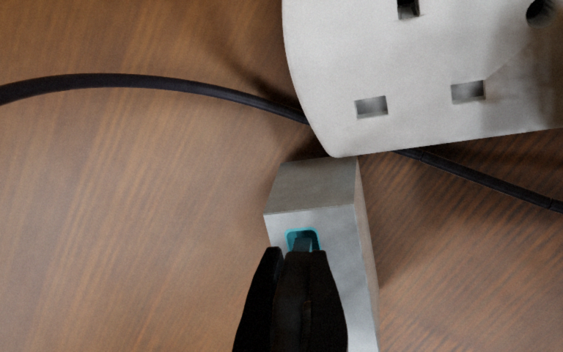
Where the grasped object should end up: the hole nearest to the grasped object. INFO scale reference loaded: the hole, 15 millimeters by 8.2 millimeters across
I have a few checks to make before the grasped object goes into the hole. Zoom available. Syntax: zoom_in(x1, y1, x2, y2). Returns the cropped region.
zoom_in(210, 172, 390, 352)
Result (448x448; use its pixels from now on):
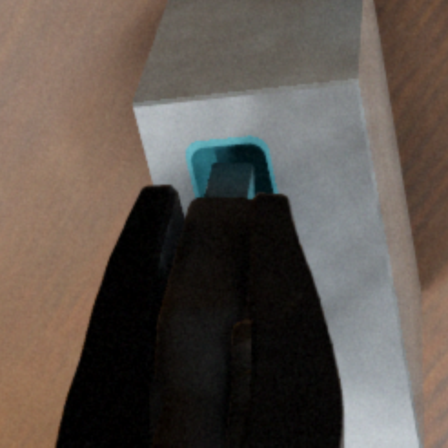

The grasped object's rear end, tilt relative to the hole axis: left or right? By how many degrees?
0°

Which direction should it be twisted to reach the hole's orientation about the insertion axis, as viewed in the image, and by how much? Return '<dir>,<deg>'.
counterclockwise,9

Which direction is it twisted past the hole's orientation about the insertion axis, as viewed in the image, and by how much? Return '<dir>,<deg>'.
clockwise,9

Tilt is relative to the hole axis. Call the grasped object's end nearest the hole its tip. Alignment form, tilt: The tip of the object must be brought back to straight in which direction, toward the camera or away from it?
The tip must be brought back 11° toward the camera.

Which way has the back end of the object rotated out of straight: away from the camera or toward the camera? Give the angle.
Toward the camera, 11°
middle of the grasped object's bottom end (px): (233, 215)
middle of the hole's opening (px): (238, 203)
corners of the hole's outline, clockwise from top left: (187, 149), (262, 141), (287, 255), (215, 261)
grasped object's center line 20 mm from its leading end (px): (216, 307)
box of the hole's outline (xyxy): [187, 141, 287, 261]
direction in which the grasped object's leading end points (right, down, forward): [0.12, -0.28, 0.95]
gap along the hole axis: 2.3 mm
